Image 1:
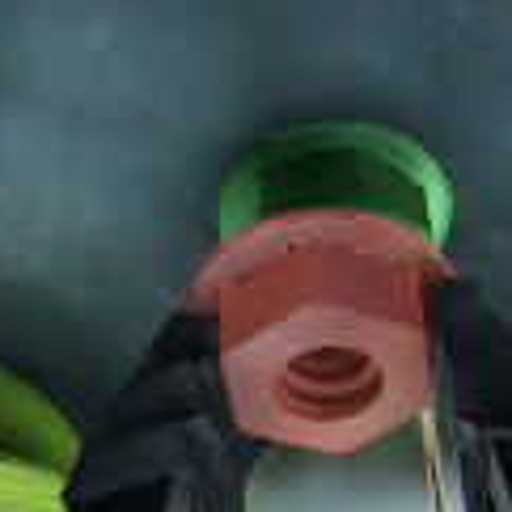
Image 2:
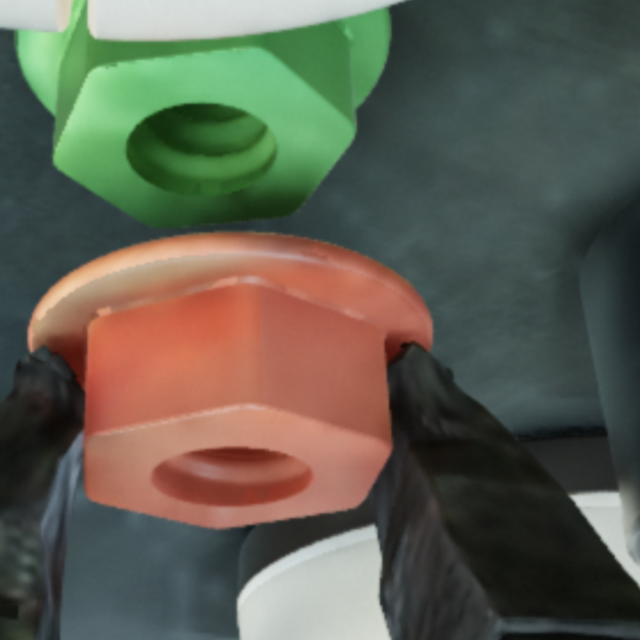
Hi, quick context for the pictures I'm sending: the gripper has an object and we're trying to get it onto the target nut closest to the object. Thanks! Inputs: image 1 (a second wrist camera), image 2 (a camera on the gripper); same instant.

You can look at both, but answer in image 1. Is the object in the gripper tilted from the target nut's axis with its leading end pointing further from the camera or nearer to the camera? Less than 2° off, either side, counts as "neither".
neither

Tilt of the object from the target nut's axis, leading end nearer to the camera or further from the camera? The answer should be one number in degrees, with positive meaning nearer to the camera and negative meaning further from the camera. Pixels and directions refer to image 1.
-0.5

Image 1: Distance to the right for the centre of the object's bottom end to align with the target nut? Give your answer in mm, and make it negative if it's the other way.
3.2

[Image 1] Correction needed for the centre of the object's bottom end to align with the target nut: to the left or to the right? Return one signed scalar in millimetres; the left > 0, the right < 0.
-3.2

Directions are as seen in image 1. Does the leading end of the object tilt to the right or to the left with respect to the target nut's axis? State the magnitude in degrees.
Right, 0.4°

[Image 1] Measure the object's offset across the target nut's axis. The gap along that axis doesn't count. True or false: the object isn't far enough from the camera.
True

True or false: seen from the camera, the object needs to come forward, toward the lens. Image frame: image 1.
False
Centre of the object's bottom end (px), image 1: [321, 306]
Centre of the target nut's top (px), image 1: [342, 270]
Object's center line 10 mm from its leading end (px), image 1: [326, 365]
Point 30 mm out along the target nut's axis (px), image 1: [363, 442]
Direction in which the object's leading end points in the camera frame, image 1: [-0.13, -0.57, 0.81]
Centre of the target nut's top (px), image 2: [201, 153]
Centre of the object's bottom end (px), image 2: [229, 334]
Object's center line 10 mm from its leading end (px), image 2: [231, 442]
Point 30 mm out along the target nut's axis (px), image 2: [200, 478]
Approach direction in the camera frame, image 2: [0.01, -0.86, 0.51]
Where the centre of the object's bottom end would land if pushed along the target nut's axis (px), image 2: [227, 203]
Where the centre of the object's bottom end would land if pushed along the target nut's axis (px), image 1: [313, 233]

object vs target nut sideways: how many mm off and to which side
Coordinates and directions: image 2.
2.3 mm, right

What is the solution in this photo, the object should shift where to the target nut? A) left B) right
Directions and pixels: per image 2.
A

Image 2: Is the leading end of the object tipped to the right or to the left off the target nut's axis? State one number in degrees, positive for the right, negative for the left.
-0.3
